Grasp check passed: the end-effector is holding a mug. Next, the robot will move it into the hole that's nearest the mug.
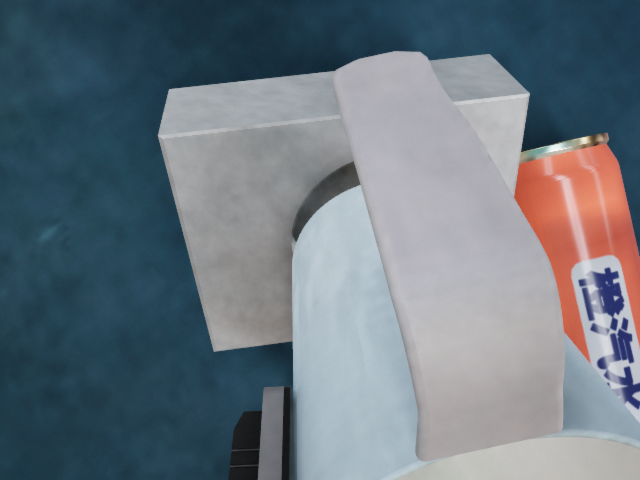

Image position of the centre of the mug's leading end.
(381, 256)

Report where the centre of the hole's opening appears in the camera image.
(383, 235)

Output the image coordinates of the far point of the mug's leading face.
(402, 316)

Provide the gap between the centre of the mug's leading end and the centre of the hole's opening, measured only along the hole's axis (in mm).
9.8

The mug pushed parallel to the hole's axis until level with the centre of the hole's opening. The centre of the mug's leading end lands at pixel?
(376, 239)

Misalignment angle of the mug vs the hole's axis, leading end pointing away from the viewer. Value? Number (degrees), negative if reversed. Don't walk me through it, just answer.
1

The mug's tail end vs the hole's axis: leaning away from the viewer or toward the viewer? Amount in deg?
1 deg toward
